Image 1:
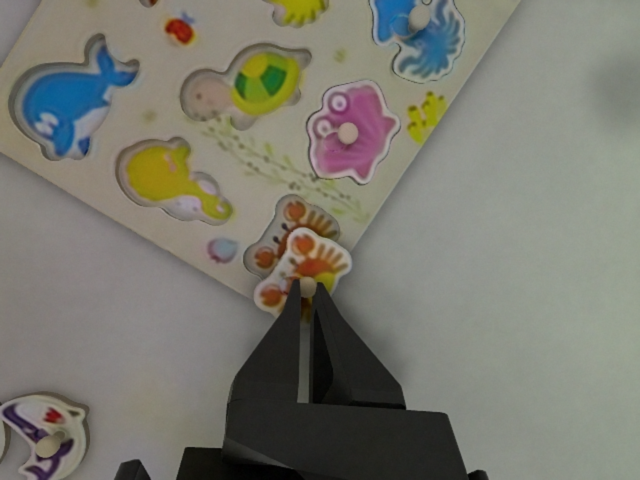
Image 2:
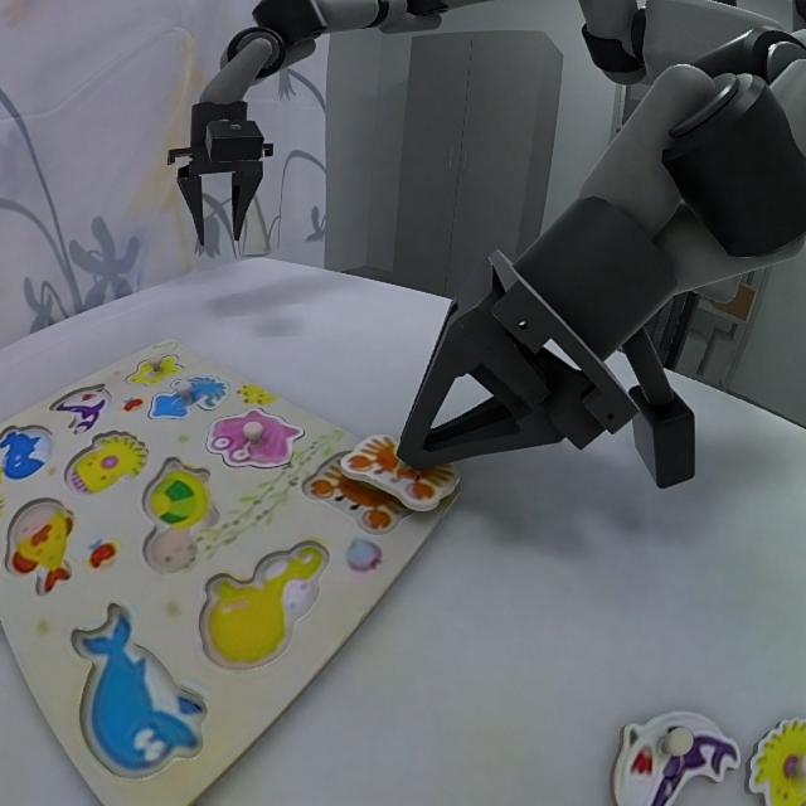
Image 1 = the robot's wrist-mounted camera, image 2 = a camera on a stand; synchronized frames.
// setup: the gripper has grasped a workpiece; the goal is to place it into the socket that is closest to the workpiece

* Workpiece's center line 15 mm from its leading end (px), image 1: [305, 285]
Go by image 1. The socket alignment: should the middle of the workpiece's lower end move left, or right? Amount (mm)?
Left, 7 mm
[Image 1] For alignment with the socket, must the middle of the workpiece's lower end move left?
Yes
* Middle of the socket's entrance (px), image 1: [291, 245]
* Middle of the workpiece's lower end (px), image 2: [400, 471]
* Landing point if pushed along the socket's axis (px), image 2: [399, 481]
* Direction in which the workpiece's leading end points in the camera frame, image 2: [-0.12, 0.88, 0.46]
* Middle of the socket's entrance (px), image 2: [362, 489]
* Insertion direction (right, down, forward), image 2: [-0.08, 0.84, 0.54]
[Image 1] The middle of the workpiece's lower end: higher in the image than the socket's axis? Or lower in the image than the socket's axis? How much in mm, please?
Lower, 19 mm
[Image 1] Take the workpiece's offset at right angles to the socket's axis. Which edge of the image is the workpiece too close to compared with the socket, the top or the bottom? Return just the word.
bottom
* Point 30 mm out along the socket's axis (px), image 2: [363, 444]
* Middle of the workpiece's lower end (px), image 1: [302, 278]
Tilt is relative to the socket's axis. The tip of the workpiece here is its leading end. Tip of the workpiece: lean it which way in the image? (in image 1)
Right
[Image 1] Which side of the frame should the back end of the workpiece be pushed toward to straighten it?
Left
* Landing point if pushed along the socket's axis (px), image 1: [302, 275]
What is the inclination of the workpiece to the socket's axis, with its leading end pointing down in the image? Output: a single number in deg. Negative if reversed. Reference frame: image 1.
-3
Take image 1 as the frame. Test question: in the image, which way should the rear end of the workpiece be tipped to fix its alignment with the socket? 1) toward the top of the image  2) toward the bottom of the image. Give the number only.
1
